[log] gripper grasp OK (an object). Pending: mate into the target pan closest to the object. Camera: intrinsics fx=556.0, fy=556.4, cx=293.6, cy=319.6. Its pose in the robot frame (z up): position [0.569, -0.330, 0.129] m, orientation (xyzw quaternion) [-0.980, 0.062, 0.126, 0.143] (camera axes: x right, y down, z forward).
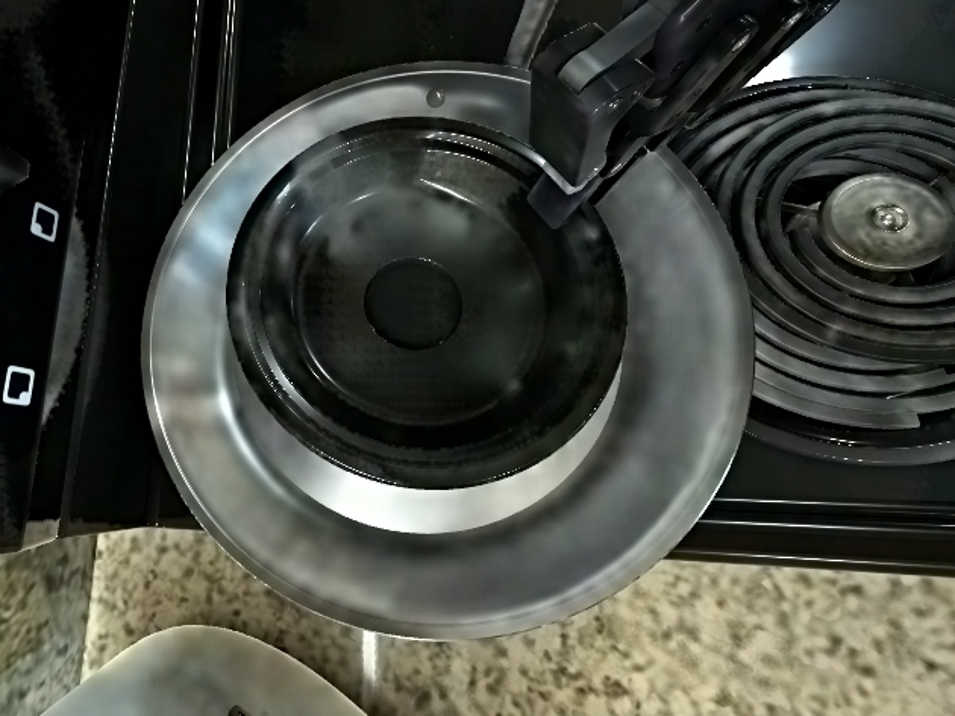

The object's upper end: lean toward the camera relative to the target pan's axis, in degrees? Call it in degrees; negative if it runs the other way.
2
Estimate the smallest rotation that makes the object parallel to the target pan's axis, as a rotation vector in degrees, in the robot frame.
[-2, -7, 0]
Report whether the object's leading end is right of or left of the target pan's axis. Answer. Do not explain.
right
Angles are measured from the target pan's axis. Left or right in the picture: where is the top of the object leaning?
Right
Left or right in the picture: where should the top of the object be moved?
Left
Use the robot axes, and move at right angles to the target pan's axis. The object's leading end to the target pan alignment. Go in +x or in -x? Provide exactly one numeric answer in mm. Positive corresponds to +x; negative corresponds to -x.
-1.7
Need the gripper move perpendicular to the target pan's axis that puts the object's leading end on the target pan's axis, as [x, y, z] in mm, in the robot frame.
[-1.7, -2.3, 0.0]
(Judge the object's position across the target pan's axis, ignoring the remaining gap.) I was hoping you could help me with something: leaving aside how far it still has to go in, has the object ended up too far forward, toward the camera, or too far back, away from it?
back
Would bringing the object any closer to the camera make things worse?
No
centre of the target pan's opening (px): (409,312)
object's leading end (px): (412,305)
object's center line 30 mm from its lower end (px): (416,288)
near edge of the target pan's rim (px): (486,626)
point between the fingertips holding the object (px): (562,202)
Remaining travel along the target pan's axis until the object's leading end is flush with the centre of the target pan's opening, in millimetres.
Unclear from this far: roughly 0 to 26 mm. A closer look would help.
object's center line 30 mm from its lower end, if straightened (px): (407,287)
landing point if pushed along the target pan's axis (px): (412,307)
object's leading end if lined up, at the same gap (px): (409,310)
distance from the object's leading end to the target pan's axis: 2.9 mm
